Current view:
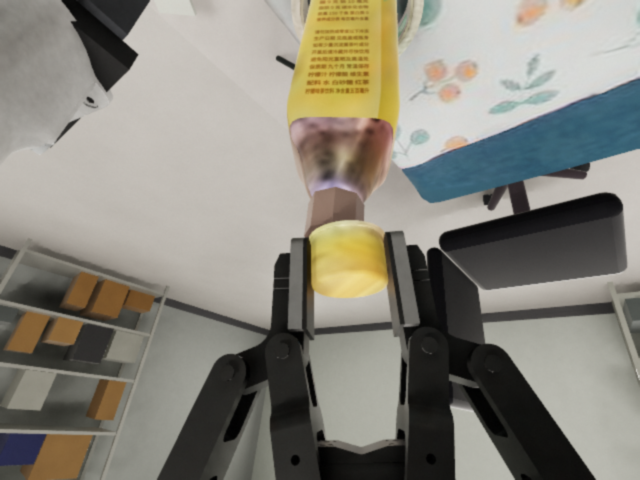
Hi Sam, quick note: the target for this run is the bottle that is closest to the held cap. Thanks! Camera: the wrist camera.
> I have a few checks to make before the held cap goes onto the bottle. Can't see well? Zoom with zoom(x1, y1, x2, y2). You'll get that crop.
zoom(310, 160, 450, 300)
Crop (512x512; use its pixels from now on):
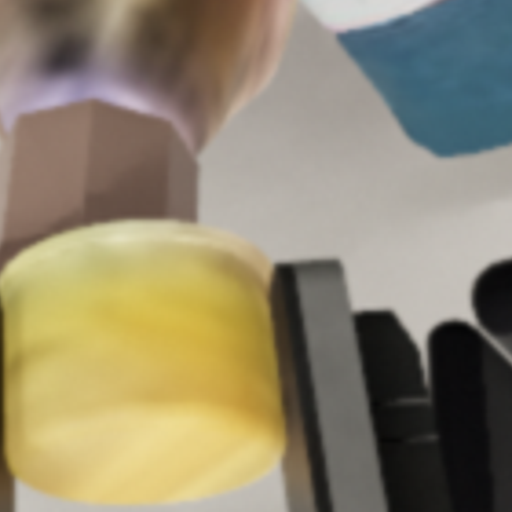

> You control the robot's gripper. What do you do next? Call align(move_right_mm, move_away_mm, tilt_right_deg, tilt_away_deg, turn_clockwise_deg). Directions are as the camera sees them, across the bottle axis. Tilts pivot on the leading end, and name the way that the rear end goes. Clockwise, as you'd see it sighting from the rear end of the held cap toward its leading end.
align(-6.0, 6.7, -7, -2, 0)

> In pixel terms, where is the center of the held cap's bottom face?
[133, 287]

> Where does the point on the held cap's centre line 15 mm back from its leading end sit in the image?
[142, 407]

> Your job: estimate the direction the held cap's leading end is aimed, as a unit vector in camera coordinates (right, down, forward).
[-0.03, -0.89, 0.45]

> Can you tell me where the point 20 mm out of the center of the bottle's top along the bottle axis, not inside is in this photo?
[70, 434]

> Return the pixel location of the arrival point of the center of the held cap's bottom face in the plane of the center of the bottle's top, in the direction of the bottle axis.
[135, 261]
